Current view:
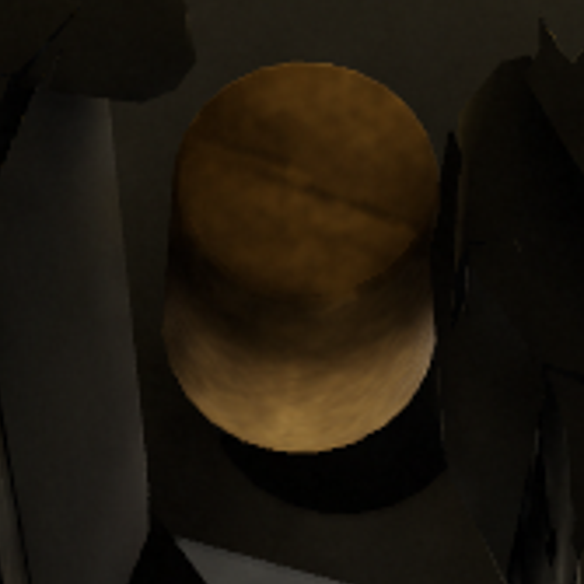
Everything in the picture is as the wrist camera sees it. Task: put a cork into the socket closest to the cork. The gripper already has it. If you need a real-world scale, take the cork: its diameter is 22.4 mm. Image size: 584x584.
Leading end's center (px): [299, 319]
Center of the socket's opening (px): [339, 388]
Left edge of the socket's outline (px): [206, 381]
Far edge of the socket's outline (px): [344, 272]
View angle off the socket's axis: 27 degrees
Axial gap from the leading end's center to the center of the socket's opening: 12.5 mm
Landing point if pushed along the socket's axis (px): [297, 387]
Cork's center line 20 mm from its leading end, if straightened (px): [302, 187]
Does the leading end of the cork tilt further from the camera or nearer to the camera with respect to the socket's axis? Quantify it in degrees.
11 degrees further
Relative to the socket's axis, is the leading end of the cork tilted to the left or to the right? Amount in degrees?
1 degree left
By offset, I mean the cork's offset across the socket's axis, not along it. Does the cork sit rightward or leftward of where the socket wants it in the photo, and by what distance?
Leftward, 3.7 mm
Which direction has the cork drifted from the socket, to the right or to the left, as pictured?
It has drifted to the left.
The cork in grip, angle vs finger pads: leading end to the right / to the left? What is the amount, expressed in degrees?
1 degree left
